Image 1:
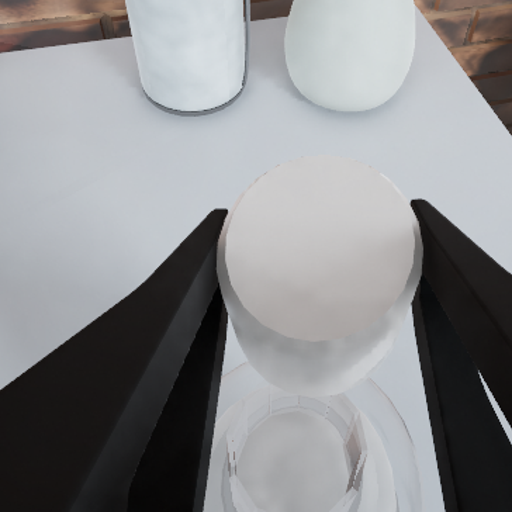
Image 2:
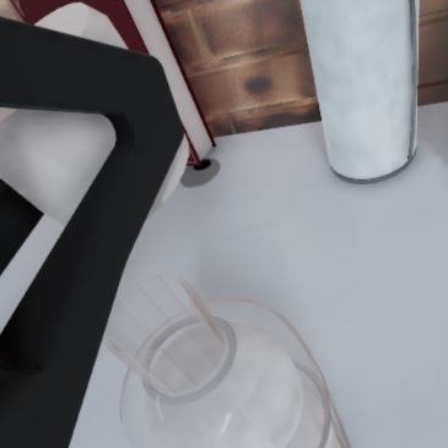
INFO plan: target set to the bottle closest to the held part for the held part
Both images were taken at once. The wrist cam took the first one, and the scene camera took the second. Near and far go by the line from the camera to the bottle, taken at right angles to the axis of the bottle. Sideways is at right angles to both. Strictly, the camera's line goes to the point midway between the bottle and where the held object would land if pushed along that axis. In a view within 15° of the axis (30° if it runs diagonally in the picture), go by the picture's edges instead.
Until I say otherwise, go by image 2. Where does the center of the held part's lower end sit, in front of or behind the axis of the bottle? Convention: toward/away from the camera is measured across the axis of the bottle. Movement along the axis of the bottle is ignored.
Behind
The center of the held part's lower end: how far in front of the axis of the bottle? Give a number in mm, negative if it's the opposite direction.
-5.1
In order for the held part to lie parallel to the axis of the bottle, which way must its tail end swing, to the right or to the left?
Right
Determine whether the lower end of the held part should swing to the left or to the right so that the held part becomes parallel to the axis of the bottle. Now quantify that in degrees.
9 degrees left
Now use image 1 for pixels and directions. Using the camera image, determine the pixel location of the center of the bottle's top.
(297, 442)
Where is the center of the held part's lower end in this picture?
(318, 298)
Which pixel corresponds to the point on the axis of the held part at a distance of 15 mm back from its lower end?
(319, 271)
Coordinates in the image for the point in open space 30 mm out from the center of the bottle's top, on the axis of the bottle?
(304, 395)
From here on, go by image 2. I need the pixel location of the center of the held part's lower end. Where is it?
(126, 183)
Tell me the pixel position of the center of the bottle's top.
(147, 313)
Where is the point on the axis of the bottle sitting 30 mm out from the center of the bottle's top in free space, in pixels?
(81, 242)
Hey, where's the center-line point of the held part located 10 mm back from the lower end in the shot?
(96, 150)
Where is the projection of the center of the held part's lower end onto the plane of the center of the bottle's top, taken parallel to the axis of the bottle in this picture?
(186, 271)
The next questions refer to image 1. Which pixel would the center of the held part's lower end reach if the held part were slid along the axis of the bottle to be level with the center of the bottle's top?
(309, 360)
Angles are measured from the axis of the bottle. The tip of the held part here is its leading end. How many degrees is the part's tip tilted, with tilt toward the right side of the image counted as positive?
3°
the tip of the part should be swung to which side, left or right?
left
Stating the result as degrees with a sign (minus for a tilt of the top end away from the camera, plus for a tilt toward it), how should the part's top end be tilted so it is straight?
-9°
